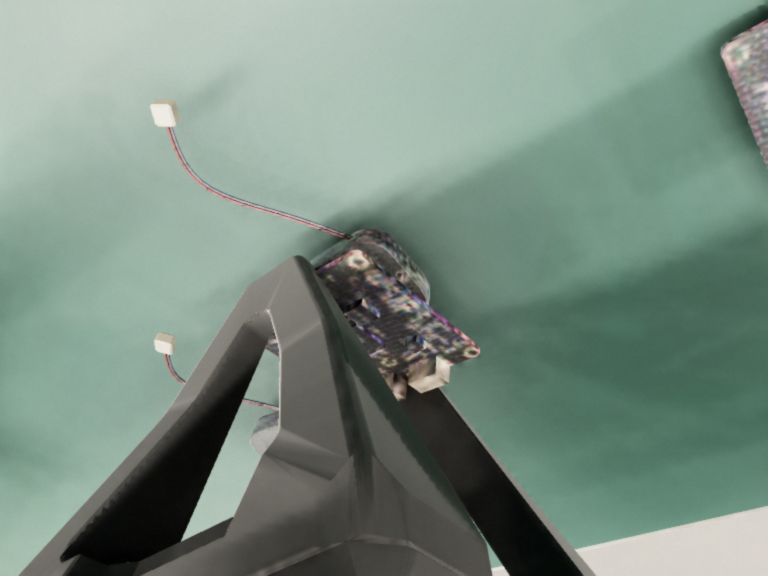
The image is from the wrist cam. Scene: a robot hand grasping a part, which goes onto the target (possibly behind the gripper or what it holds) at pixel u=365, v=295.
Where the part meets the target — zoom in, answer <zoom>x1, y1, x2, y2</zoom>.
<zoom>130, 140, 530, 540</zoom>
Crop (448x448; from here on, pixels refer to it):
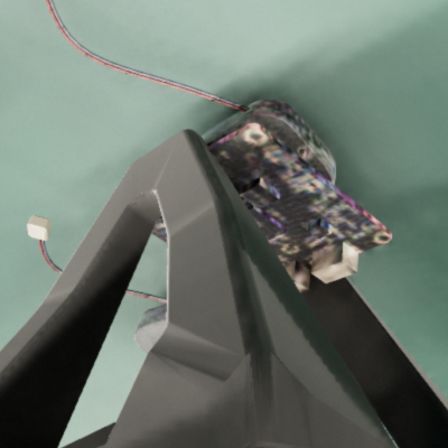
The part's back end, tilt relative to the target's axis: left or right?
Right
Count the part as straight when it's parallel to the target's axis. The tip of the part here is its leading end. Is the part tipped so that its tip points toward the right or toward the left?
Its tip points toward the left.
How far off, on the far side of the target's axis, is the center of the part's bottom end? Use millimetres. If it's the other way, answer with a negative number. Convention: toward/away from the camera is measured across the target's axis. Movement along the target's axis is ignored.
0
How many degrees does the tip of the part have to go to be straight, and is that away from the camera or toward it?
12.3°, away from the camera
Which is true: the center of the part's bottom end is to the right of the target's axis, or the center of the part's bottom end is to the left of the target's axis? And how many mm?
0 mm
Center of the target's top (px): (263, 174)
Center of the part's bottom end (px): (252, 215)
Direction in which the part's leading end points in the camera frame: [0.10, -0.76, 0.64]
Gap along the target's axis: 12 mm
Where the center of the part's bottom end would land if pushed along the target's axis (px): (263, 175)
